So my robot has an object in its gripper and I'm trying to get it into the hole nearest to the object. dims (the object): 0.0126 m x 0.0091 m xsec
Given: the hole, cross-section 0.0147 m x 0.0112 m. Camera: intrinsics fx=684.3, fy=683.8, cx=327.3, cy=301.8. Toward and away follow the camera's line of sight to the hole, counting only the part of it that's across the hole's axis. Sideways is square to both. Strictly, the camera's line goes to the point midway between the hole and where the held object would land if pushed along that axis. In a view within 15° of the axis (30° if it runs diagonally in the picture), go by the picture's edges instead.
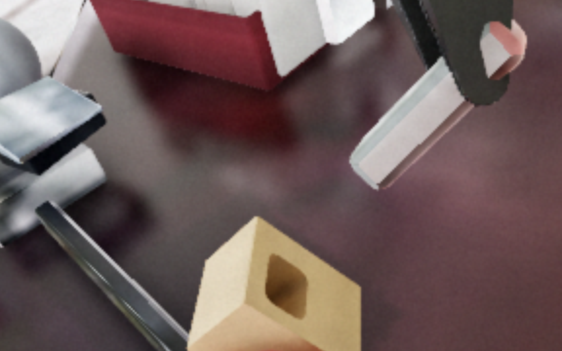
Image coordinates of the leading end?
[367, 169]
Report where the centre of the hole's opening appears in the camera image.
[287, 286]
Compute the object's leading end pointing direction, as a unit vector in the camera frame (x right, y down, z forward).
[-0.62, 0.54, 0.57]
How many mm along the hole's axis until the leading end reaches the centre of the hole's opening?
30.0 mm
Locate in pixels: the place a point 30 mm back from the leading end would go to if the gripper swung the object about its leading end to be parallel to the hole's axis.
[493, 63]
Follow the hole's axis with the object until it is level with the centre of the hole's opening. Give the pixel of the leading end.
[269, 251]
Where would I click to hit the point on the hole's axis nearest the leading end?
[388, 207]
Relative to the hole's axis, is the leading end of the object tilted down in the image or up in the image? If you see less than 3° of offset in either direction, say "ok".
down
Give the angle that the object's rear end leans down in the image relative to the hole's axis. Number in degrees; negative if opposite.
-4.2
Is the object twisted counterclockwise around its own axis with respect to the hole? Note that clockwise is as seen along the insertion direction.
no
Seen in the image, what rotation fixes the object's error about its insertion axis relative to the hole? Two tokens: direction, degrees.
anticlockwise 19.1
